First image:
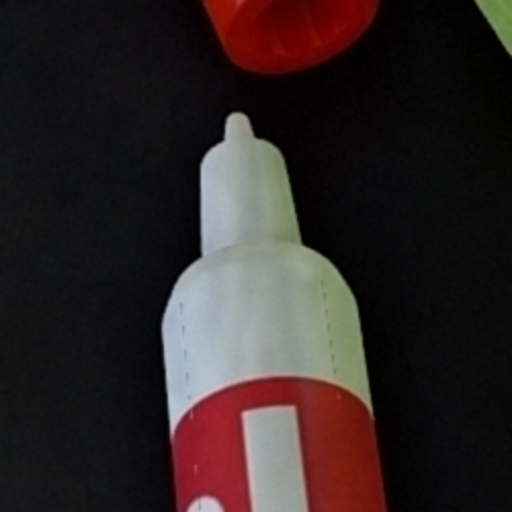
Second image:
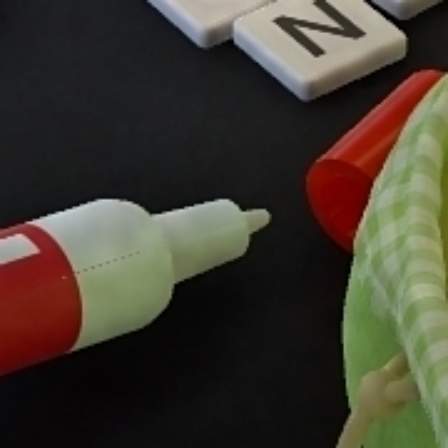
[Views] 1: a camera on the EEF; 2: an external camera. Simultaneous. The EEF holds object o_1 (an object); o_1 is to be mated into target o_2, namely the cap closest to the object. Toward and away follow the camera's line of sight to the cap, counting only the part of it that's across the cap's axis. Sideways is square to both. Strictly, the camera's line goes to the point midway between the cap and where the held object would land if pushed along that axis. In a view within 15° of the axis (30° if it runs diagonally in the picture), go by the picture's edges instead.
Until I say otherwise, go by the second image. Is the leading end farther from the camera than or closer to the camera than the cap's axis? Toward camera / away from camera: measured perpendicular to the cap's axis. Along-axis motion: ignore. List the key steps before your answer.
The second image: leading end at [266, 216], cap at [352, 209]
The first image: leading end at [237, 118], cap at [302, 22]
Let g be the gap along the axis, d the offset away from the second image's camera, and s the offset downward in the second image
s ≈ -6.5 mm
In the second image it looks 9.5 mm out along the axis: 0.81 g + 0.59 d = 9.5
In the first image it looks -9.3 mm across the axis (right is positive): -0.7 d + 0.71 s = -9.3
Solving: g = 6.9 mm, d = 6.7 mm
Final answer: Farther
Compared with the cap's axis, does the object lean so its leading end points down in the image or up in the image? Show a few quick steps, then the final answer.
Leading end at [266, 216]
30 mm back along its center line: [90, 273]
If it were straight, that would be at [119, 331]
The difference has a component of 63.7 px up in the image
At about 7.62 px/mm, that's 63.7 / 7.62 = 8.4 mm
Its tail end leans asin(8.4 / 30) = 16° that way, so its leading end points down in the image
Final answer: Down
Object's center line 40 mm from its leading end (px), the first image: [275, 455]
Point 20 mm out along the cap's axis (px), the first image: [368, 192]
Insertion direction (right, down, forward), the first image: [-0.31, -0.90, 0.30]
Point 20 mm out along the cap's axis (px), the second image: [256, 286]
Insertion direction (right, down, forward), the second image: [0.69, -0.50, 0.52]
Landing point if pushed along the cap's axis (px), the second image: [299, 190]
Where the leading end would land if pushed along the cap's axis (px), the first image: [215, 60]
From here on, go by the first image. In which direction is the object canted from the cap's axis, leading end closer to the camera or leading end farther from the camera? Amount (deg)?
Farther, 13°
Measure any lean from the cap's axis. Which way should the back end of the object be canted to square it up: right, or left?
It should be canted right.
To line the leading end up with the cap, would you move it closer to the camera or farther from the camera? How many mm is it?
Closer, 0.4 mm
